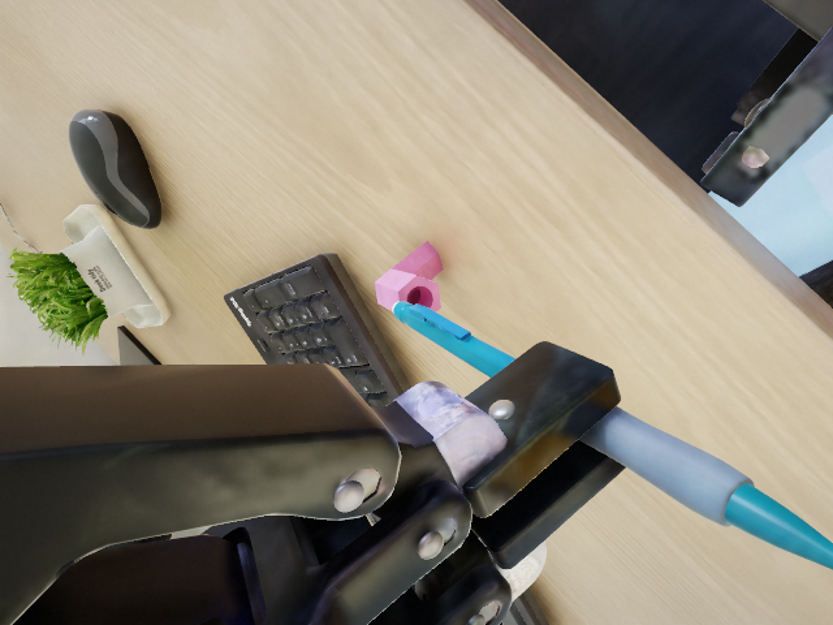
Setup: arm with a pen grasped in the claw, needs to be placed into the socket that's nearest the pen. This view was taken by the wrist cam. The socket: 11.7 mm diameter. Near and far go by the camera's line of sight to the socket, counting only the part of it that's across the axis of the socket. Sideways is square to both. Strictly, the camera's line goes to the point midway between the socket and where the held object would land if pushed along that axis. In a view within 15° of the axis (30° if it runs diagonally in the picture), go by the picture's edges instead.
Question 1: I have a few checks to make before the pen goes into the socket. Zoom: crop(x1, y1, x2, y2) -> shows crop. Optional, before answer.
crop(320, 240, 460, 380)
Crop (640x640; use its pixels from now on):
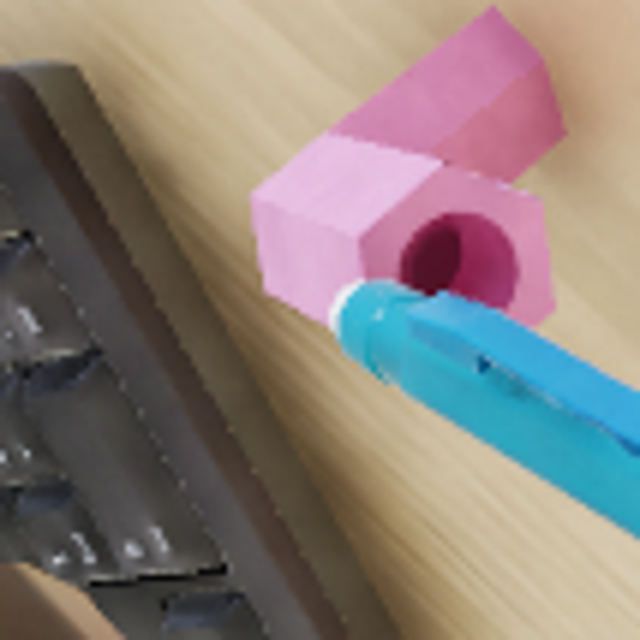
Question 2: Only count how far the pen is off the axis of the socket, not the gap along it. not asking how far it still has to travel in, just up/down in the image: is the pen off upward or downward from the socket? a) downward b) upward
a
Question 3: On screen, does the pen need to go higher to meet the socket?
Yes
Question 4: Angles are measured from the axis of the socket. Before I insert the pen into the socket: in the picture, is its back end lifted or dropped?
Dropped
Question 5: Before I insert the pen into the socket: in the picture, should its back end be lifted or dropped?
Lifted
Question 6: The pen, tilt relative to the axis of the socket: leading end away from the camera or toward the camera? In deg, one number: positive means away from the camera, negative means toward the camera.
-7
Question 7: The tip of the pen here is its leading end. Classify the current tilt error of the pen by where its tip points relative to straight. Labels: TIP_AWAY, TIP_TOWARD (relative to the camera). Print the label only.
TIP_TOWARD
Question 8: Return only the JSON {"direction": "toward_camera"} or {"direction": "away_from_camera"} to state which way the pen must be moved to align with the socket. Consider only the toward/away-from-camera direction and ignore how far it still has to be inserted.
{"direction": "away_from_camera"}
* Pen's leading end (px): (360, 313)
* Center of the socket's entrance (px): (459, 274)
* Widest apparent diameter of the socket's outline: 127 px
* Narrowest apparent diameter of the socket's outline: 118 px
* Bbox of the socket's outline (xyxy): [398, 211, 518, 336]
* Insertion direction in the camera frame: [-0.34, -0.16, 0.93]
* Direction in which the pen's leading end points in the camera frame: [-0.43, -0.23, 0.87]
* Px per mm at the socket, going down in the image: 10.9
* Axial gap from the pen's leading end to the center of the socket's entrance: 1.2 mm
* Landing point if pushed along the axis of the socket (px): (356, 311)
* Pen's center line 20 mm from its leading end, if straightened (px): (435, 350)
